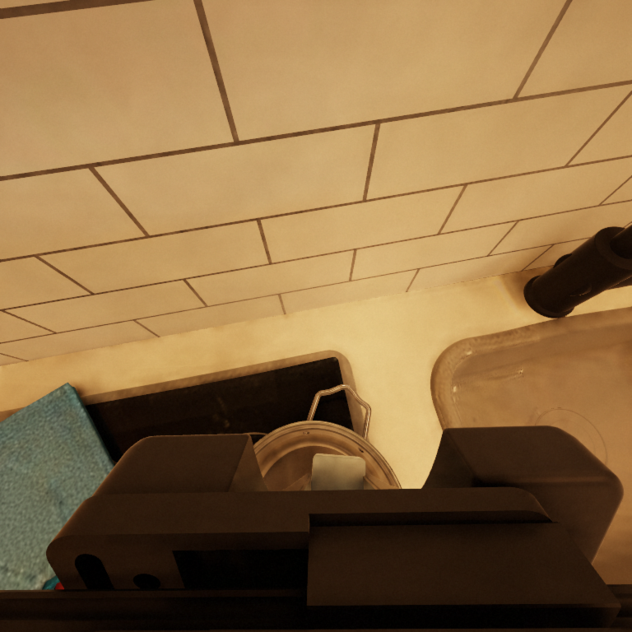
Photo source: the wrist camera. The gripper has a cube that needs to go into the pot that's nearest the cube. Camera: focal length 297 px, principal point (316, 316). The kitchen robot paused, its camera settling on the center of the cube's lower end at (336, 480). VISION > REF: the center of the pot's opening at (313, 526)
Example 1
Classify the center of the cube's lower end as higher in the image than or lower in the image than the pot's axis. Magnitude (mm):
21.4 mm higher
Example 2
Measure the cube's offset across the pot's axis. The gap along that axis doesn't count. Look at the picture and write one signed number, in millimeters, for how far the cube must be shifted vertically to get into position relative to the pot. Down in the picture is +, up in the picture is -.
+21.4 mm
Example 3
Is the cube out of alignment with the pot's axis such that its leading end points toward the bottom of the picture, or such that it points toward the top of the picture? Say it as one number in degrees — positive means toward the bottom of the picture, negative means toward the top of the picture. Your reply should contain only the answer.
-1.1
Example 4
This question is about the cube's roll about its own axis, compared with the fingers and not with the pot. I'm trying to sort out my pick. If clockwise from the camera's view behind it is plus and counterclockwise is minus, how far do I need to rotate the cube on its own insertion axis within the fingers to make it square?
-5.1°
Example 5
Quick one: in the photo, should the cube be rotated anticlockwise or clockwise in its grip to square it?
It should be rotated anticlockwise in its grip.
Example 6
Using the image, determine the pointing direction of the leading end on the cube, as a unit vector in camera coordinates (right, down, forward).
[0.04, 0.37, 0.93]
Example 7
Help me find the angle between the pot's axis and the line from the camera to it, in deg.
12.4
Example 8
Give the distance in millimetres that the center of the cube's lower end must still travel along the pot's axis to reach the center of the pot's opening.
Can't tell exactly when looking along the axis: probably 0 to 18 mm. A look from the side would help.
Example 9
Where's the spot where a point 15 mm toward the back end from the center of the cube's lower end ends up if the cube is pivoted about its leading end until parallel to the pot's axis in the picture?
(338, 484)
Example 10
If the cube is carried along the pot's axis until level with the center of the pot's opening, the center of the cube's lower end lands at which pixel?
(336, 478)
